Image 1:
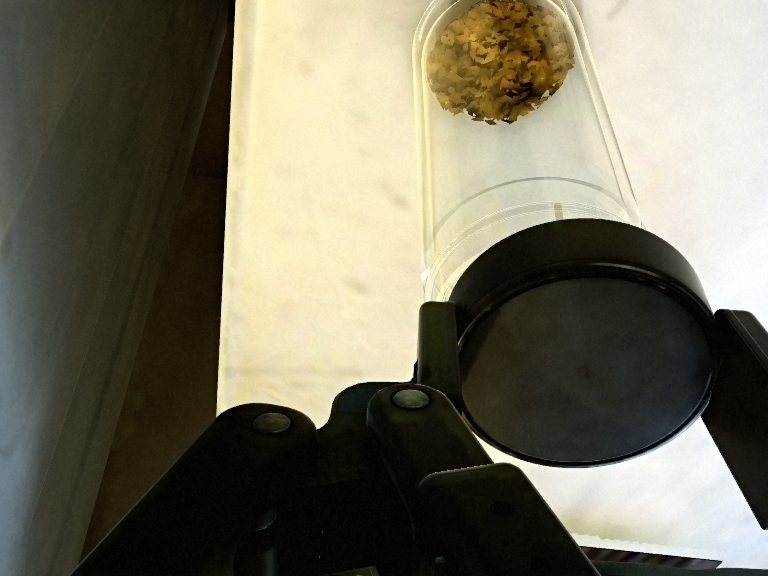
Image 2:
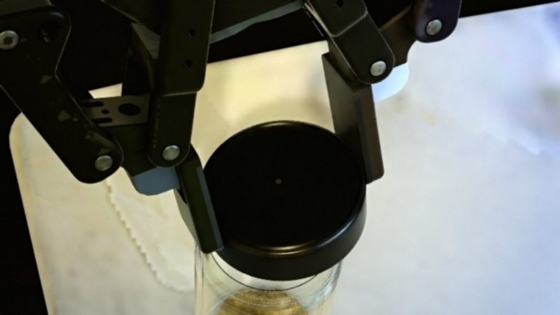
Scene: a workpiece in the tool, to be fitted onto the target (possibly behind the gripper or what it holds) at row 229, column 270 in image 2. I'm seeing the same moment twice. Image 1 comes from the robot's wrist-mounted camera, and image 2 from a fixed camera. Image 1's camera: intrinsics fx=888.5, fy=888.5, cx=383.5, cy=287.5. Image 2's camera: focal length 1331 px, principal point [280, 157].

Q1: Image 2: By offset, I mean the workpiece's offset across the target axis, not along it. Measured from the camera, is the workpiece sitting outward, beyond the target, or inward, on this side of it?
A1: Outward

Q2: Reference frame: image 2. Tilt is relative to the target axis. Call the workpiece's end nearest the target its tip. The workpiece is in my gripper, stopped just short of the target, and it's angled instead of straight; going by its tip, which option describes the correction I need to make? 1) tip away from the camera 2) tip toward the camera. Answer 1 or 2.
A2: 1

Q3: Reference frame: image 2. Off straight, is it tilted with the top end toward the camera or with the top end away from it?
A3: Top away

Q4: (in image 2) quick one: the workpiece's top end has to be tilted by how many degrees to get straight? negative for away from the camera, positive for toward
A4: +7°

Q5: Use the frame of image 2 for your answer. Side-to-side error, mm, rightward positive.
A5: 3.9 mm

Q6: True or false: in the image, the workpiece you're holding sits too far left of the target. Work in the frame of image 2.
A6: False

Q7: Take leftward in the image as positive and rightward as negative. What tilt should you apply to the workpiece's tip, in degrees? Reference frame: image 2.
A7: 6°
